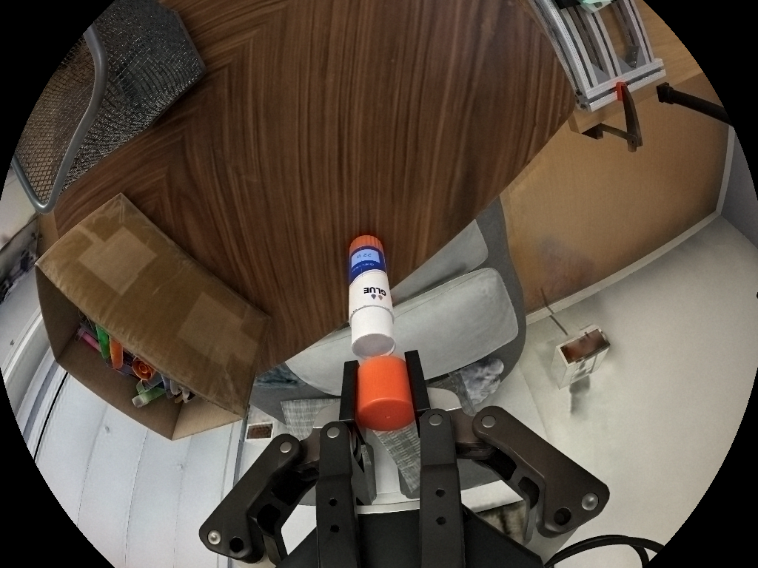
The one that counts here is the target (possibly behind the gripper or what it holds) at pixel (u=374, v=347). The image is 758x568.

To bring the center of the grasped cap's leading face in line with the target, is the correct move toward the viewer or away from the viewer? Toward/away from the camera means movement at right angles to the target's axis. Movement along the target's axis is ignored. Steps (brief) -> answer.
Leading end at [383, 374], target at [374, 347]
Gap along the axis ≈ 14.6 mm
Pushed straight on, it lands at [381, 351]
Its miss has a component of 4.3 px away from the viewer
Scale that way ≈ 1.14 px/mm
Offset = 4.3 / 1.14 = 3.8 mm
So: toward
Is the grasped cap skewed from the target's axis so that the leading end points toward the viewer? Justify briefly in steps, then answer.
If it were straight, the grasped cap would be seen about 58° from end-on
It's seen about 47° from end-on
Its rear end leans 58 - 47 = 11° toward the viewer, so its leading end points away from the viewer
So: no
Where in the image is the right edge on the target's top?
[396, 345]
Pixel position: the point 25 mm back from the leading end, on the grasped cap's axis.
[387, 415]
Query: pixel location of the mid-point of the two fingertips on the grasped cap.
[384, 369]
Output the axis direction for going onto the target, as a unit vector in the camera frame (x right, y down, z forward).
[-0.08, -0.62, 0.78]
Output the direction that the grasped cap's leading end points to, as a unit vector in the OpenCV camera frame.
[-0.05, -0.46, 0.89]
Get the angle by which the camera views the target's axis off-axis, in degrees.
52°
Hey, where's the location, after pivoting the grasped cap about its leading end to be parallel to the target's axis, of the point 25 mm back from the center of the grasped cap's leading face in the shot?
[388, 420]
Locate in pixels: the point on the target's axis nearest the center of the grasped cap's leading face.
[375, 371]
